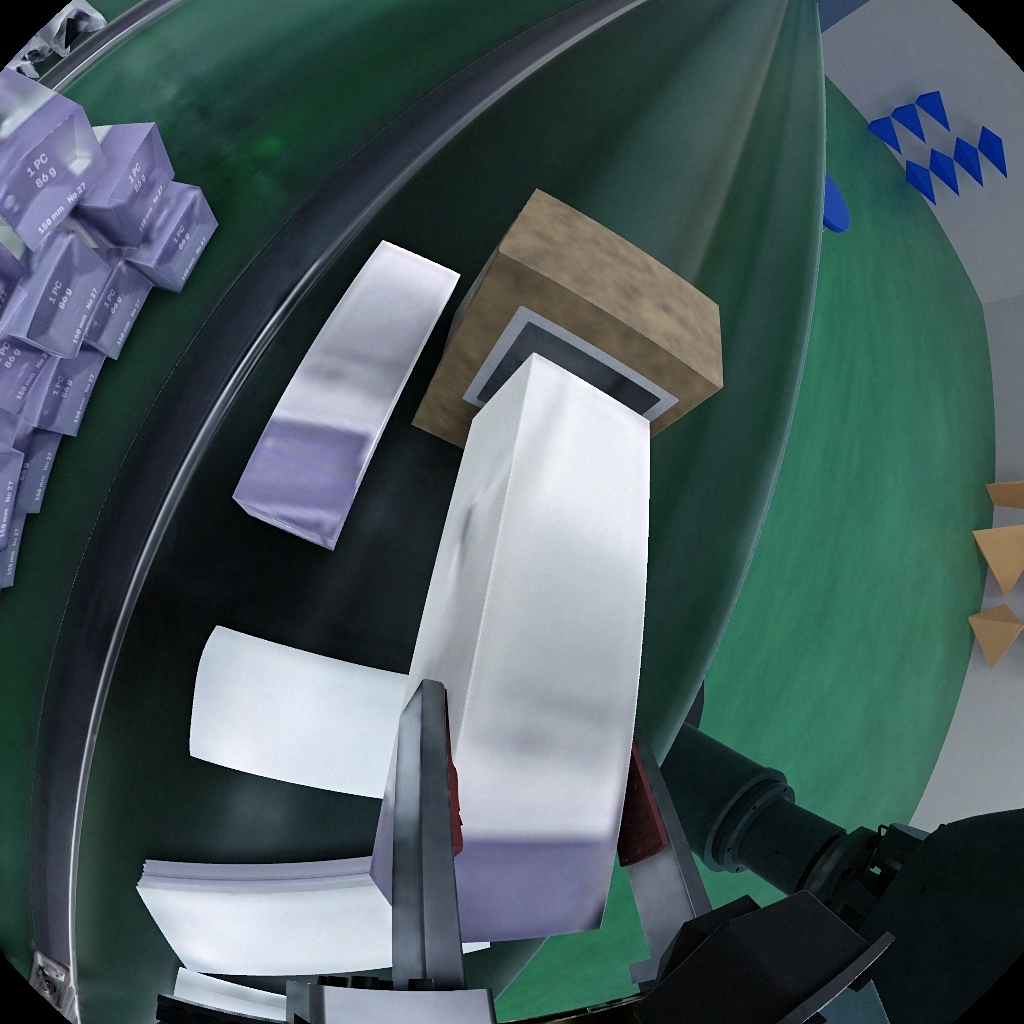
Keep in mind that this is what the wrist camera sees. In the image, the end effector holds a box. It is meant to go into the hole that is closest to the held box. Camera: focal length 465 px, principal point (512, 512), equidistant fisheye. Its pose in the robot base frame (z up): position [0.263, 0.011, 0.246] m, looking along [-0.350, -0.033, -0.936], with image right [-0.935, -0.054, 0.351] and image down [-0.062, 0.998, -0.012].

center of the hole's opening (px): (563, 397)
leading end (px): (558, 419)
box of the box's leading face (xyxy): [471, 351, 650, 470]
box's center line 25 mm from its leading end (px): (550, 476)
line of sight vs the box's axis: 50°
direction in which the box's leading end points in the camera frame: [0.16, -0.87, 0.47]
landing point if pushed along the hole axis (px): (563, 401)

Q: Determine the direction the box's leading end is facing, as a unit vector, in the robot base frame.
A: [-0.26, -0.89, -0.37]

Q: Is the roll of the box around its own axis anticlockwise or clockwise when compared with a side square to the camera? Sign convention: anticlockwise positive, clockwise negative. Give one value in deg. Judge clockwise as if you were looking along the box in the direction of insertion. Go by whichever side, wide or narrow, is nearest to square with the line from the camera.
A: -30

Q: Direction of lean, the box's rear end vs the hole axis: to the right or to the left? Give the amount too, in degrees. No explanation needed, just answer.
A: 6° right

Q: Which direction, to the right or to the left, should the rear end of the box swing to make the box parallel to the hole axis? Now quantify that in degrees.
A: 6° left

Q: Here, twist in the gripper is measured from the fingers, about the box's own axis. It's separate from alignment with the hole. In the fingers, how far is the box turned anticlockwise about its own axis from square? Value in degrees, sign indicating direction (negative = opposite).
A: -3

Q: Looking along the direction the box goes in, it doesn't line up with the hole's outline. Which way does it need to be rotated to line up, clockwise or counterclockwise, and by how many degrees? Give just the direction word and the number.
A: counterclockwise 5

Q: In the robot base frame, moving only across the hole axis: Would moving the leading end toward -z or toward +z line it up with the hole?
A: +z

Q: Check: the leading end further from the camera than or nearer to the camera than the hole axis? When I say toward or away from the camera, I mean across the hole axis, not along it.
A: further

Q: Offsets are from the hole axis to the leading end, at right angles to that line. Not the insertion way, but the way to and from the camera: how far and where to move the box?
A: 2 mm closer to the camera

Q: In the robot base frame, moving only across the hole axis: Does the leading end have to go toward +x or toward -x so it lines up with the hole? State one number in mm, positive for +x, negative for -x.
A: +1

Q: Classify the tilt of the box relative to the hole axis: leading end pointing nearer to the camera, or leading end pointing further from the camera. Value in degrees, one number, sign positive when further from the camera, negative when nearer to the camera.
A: +1

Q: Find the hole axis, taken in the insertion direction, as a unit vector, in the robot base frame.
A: [-0.35, -0.88, -0.31]
